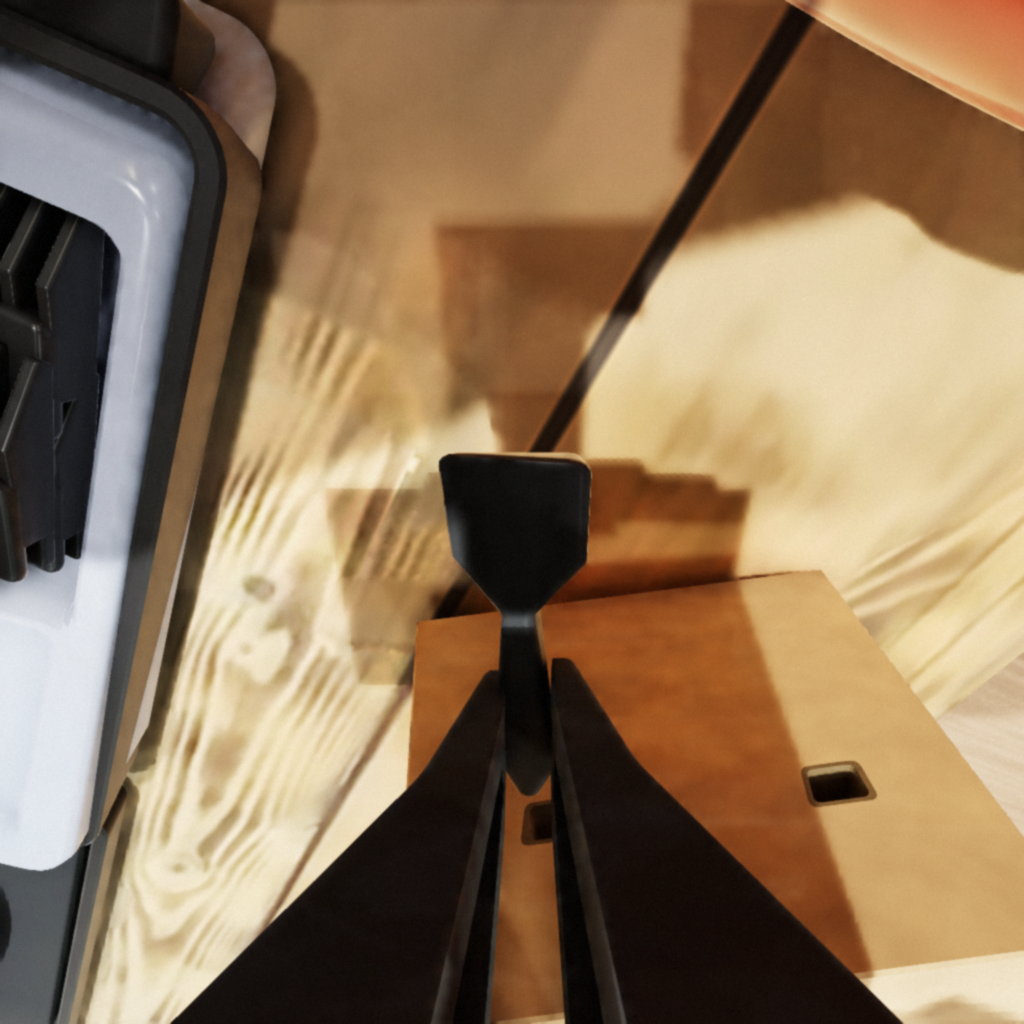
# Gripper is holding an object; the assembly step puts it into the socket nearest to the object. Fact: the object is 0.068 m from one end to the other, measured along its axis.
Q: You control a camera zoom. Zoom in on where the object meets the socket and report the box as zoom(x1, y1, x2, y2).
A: zoom(320, 570, 660, 910)
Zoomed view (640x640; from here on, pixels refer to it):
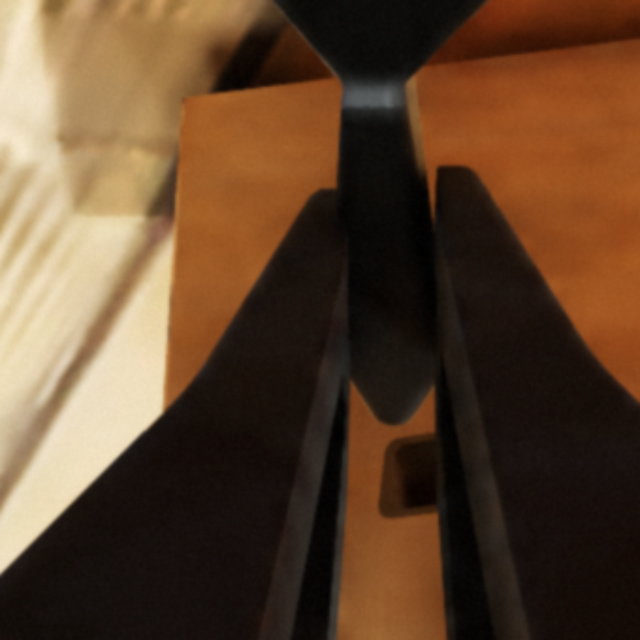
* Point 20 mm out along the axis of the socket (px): [424, 344]
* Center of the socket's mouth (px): [439, 471]

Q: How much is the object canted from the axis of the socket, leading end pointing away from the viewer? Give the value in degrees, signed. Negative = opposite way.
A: 0.6

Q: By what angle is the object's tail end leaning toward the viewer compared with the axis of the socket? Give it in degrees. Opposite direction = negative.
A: 0.6
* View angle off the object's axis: 35.2 deg
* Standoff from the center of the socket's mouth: 16.2 mm

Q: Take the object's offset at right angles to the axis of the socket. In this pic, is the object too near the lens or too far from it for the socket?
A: Too near

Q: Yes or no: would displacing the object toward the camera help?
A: No
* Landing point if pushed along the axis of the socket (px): [412, 510]
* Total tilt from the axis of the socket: 3.3 deg
